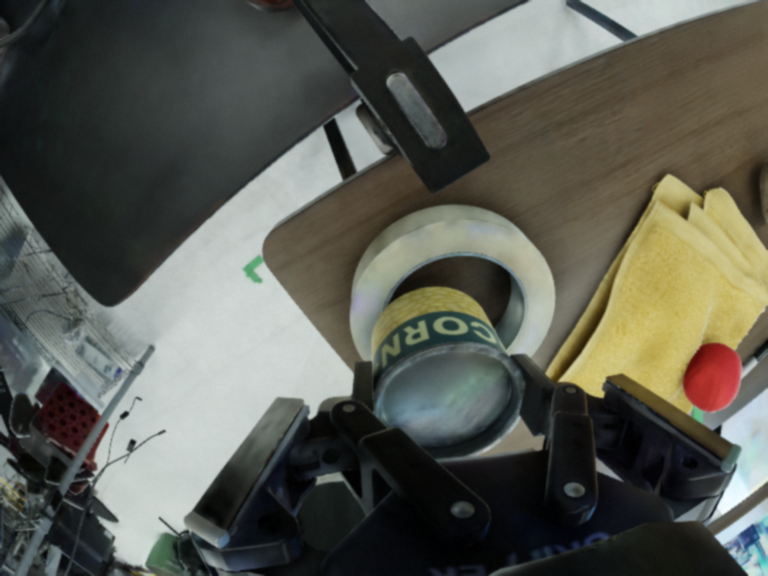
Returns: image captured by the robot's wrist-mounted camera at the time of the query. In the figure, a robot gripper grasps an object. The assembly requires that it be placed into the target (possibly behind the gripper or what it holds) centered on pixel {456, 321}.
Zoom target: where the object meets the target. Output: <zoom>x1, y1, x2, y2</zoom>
<zoom>260, 140, 570, 450</zoom>
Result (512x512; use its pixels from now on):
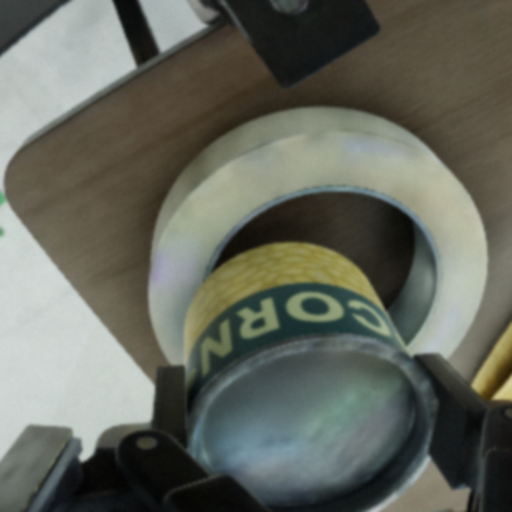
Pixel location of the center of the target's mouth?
(325, 299)
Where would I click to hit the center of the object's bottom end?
(283, 332)
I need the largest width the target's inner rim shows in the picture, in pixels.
235
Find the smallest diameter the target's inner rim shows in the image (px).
192
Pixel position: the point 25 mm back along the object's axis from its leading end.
(295, 377)
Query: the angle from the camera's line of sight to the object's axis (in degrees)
33
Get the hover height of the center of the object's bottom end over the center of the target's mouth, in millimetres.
4.8
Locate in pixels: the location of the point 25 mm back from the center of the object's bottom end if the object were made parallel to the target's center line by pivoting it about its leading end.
(294, 383)
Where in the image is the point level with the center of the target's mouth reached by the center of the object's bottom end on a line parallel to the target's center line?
(281, 323)
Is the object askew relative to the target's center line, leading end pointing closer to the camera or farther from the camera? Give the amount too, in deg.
4° farther
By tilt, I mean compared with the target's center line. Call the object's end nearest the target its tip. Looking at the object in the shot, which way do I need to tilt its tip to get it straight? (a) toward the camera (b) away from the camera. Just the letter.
a
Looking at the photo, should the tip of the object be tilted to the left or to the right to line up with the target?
To the right.
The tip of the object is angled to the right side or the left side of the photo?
It is angled to the left side.
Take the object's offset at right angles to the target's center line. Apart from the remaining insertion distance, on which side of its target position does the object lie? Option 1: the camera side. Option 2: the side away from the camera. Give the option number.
2
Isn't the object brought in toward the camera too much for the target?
No
